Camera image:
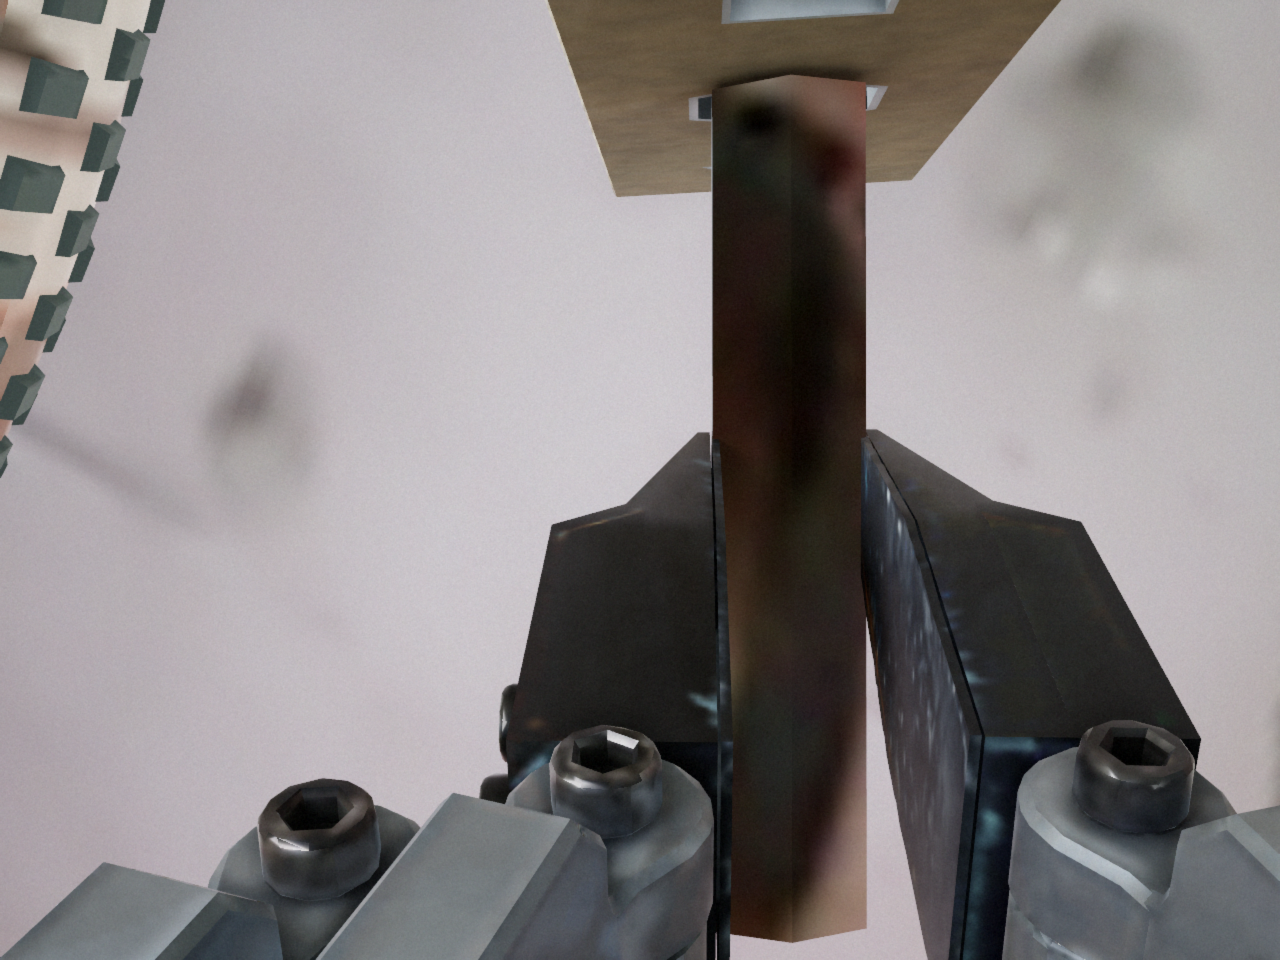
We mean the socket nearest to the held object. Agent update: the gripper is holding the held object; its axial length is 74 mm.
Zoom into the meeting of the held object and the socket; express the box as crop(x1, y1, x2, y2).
crop(390, 0, 1150, 760)
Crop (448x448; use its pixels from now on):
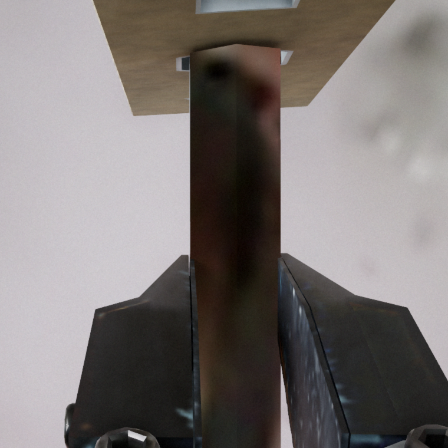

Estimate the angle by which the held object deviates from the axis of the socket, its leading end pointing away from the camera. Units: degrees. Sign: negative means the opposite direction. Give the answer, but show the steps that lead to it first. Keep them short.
Leading end at (233,57)
50 mm back along its center line: (245,384)
If it were straight, that would be at (248,382)
The difference has a component of 1.8 px towards the camera
At about 0.99 px/mm, that's 1.8 / 0.99 = 1.8 mm
Its tail end leans asin(1.8 / 50) = 2° that way, so its leading end points away from the camera
=> 2

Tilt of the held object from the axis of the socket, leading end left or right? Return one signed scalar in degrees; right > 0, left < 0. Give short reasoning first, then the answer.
Leading end at (233,57)
50 mm back along its center line: (245,384)
If it were straight, that would be at (248,382)
The difference has a component of 3.3 px left
At about 6.55 px/mm, that's 3.3 / 6.55 = 0.5 mm
Its tail end leans asin(0.5 / 50) = 1° that way, so its leading end points right
=> 1

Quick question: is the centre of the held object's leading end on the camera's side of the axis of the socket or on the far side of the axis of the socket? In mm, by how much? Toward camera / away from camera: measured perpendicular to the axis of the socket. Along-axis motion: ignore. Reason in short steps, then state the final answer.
Leading end at (233,57), socket at (232,61)
Gap along the axis ≈ 0.8 mm
Pushed straight in, it lands at (233,51)
Its miss has a component of 9.2 px towards the camera
Scale that way ≈ 1.47 px/mm
Offset = 9.2 / 1.47 = 6.3 mm
=> 6.3 mm to the camera's side
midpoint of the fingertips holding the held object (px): (232,268)
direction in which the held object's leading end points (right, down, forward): [-0.04, -1.00, 0.01]
